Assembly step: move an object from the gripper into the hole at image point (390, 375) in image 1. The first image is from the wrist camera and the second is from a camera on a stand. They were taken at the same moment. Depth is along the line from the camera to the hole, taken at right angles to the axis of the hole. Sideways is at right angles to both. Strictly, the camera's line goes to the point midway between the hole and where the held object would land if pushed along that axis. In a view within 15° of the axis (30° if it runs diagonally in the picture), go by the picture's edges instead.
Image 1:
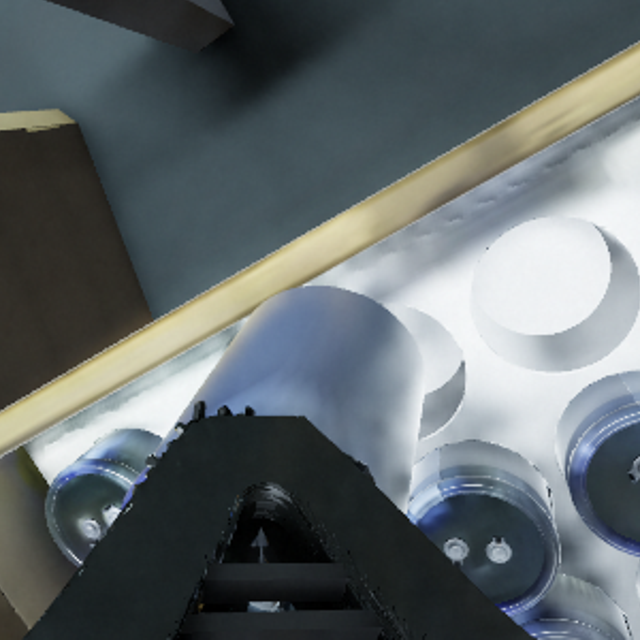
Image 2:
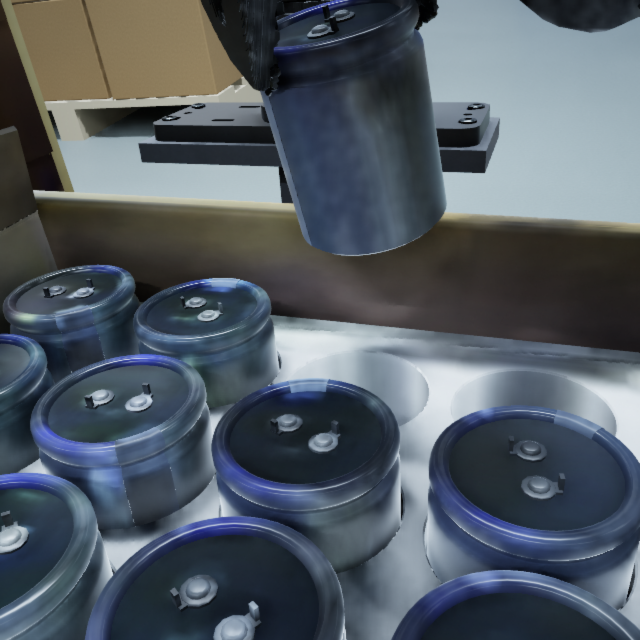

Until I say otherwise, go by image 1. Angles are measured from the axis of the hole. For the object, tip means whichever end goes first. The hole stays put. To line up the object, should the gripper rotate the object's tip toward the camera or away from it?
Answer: Rotate the tip 12° away from the camera.

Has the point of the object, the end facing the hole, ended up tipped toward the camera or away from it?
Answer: Toward the camera

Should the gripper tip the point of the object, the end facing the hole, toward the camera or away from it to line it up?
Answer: Away from it

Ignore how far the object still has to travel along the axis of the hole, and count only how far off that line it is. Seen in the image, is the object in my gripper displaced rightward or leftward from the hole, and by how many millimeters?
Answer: Leftward, 13.3 mm

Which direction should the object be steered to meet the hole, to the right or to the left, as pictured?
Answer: It should be steered to the right.

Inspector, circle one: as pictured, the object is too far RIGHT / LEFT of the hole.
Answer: Left

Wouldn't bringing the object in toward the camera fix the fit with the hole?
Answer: No

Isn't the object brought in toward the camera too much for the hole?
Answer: Yes
